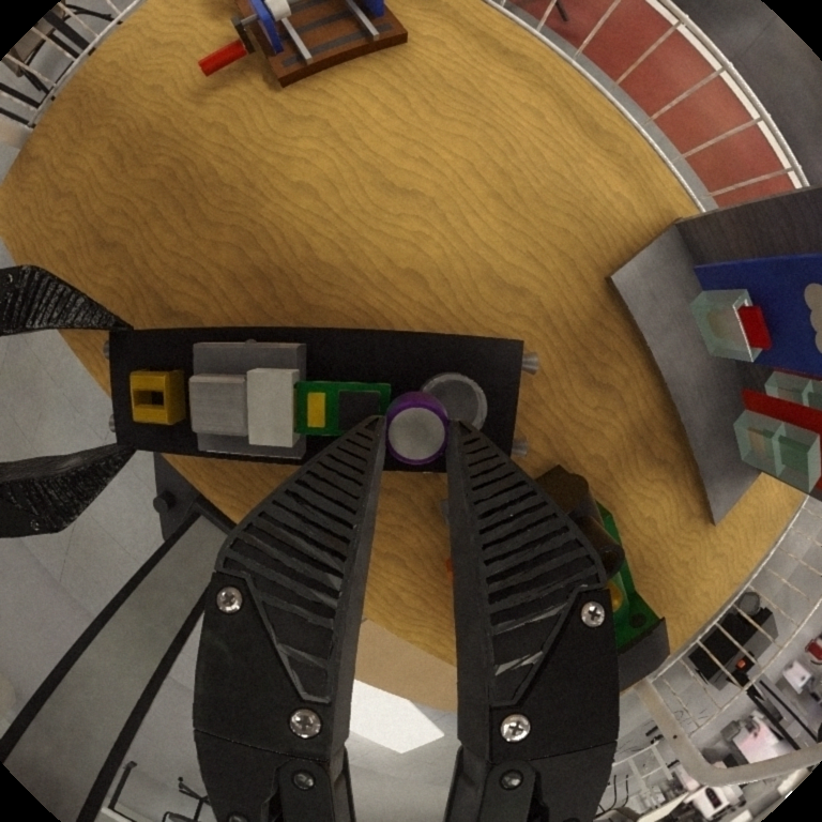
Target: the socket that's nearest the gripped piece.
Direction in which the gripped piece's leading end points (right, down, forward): [0.01, -0.31, 0.95]
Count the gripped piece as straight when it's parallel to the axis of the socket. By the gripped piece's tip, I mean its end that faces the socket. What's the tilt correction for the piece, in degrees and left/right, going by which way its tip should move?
3° left
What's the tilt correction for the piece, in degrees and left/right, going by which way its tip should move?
3° left
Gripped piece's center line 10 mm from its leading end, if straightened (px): [418, 430]
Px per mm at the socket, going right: 3.1
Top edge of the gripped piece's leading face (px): [416, 390]
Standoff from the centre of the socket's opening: 11.5 mm
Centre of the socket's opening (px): [452, 410]
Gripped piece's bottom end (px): [416, 421]
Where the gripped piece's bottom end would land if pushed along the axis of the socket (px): [413, 412]
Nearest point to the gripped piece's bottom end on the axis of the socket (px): [458, 418]
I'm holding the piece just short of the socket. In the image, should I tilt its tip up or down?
Down
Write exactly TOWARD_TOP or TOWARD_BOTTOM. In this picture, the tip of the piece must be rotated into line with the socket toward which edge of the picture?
TOWARD_BOTTOM
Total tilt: 7°
